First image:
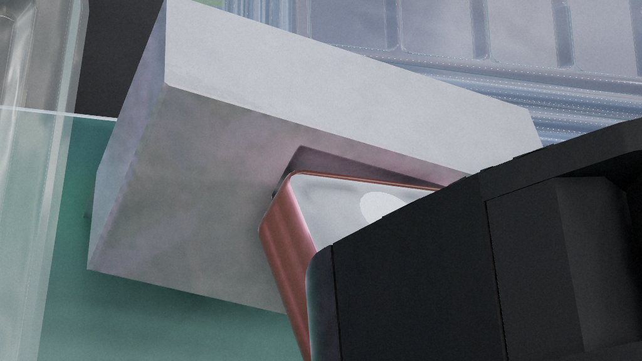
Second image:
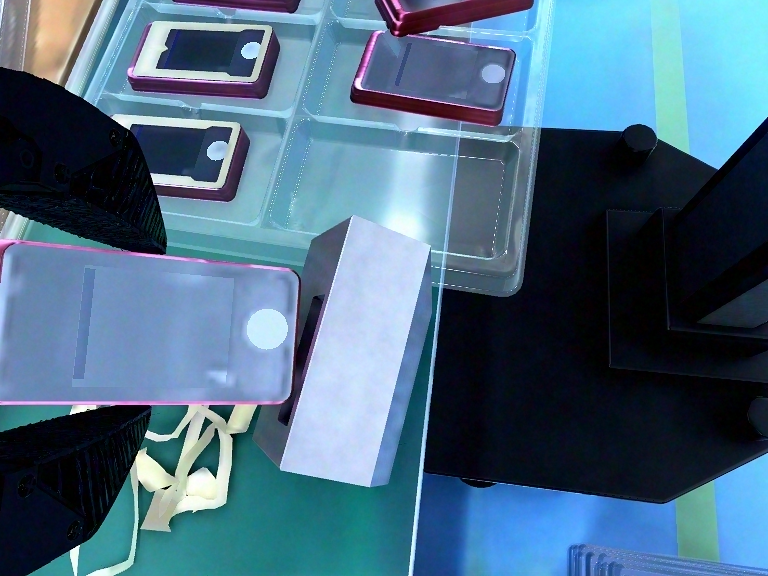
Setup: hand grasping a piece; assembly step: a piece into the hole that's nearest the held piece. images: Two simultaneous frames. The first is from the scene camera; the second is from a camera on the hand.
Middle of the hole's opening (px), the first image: (387, 200)
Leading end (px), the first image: (365, 204)
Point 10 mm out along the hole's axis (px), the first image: (393, 229)
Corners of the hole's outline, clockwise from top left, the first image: (298, 144), (501, 202), (466, 251), (269, 199)
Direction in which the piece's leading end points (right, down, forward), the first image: [-0.30, -0.69, 0.66]
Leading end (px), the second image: (293, 335)
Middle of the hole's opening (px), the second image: (301, 357)
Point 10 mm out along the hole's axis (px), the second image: (277, 351)
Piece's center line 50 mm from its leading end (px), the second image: (157, 328)
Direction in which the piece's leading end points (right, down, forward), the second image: [0.91, 0.09, 0.40]
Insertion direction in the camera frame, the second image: [0.88, 0.31, 0.36]
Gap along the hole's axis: 6.0 mm
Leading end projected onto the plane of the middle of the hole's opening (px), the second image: (307, 339)
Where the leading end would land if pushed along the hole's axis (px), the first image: (362, 187)
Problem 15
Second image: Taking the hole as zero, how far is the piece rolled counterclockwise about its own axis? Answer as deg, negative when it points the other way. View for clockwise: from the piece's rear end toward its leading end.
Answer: -1
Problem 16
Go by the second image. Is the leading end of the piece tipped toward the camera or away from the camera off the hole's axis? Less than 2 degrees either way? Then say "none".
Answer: none
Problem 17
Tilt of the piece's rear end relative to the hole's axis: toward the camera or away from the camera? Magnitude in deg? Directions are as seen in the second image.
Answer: Toward, 1 degree
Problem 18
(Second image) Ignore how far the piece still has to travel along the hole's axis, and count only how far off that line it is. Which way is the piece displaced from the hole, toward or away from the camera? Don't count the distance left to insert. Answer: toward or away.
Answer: toward
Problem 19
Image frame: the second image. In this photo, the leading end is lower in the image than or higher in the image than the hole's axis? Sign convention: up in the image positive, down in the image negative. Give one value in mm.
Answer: 7.6
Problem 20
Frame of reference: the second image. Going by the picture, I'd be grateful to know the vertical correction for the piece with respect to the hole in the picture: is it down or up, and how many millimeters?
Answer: Down, 7.6 mm
